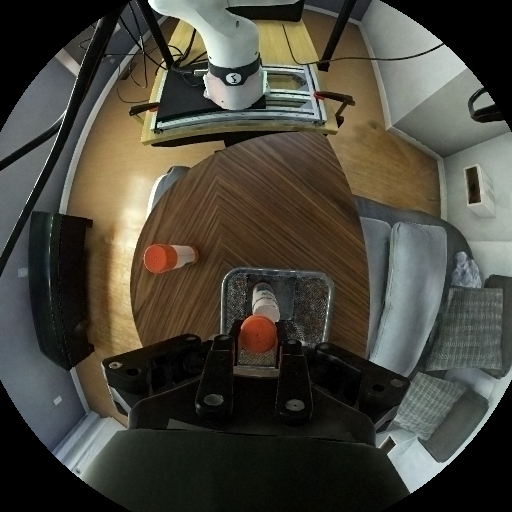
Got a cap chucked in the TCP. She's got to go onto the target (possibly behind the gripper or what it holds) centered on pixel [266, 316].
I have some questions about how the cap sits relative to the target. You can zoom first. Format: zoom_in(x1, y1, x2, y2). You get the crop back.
zoom_in(210, 270, 310, 370)
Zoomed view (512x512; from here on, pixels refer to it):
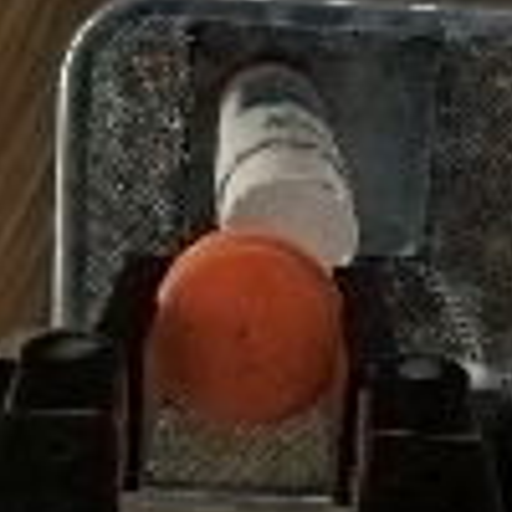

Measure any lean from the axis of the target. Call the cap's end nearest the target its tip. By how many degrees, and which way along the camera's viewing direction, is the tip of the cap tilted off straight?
16.6° away from the camera

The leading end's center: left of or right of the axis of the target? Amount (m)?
Left, 0.0086 m

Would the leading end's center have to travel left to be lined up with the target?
No

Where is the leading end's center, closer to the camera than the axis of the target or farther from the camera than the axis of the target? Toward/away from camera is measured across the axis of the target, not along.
Farther

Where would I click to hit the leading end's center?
(246, 312)

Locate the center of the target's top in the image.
(290, 238)

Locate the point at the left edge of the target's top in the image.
(222, 245)

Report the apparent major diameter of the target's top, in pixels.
136 px

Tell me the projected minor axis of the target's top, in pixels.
124 px

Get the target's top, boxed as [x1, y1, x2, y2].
[222, 173, 357, 298]

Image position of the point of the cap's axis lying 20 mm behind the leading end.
(247, 330)

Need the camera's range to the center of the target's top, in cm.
18.0 cm

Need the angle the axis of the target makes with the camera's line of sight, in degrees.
20.3 degrees

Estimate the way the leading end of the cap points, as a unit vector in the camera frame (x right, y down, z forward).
[0.00, 0.25, 0.97]

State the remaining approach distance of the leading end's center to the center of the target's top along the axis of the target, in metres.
Unclear at this size: about 0.0090 to 0.0280 m. A closer look would help.

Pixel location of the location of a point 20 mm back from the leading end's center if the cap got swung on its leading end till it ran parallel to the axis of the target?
(248, 369)

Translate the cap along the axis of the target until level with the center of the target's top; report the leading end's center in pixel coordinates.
(244, 267)
